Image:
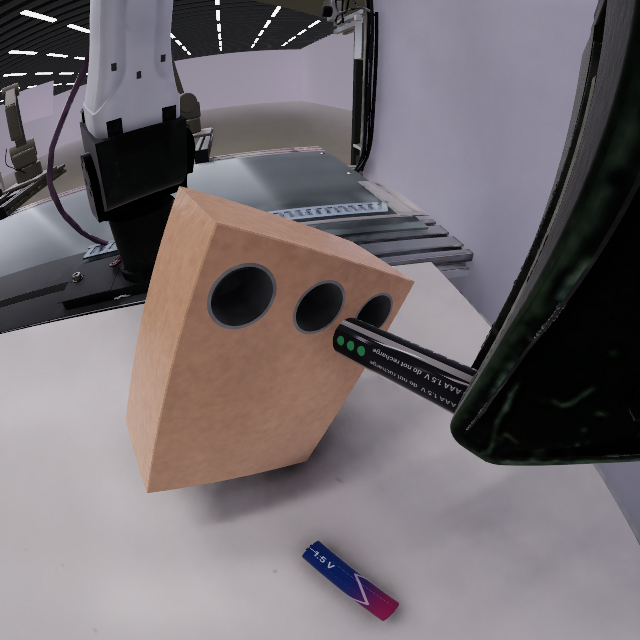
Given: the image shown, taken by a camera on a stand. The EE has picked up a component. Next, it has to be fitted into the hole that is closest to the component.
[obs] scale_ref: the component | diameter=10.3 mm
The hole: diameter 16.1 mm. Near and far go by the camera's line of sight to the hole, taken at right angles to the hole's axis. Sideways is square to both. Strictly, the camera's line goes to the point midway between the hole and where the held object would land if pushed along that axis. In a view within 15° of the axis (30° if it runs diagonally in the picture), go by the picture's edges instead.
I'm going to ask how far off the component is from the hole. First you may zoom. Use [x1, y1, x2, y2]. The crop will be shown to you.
[230, 250, 500, 520]
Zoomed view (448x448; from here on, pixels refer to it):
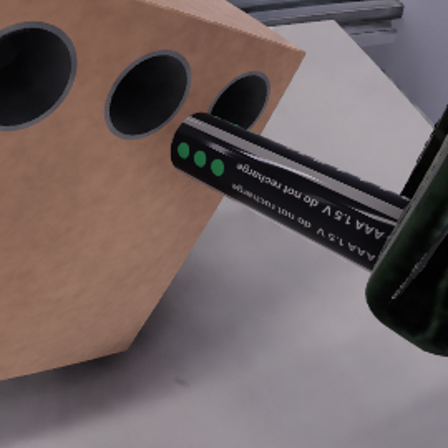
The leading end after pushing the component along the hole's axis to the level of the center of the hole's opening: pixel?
(147, 99)
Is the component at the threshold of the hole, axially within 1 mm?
no
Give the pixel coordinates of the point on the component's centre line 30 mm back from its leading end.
(353, 218)
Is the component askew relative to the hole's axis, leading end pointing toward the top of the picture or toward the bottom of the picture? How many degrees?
down, 13 deg
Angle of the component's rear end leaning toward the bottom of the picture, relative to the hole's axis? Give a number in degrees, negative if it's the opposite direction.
-13
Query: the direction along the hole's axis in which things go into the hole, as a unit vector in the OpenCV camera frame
[-0.56, -0.54, 0.63]
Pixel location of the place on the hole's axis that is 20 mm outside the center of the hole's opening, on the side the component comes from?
(223, 165)
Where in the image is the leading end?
(191, 141)
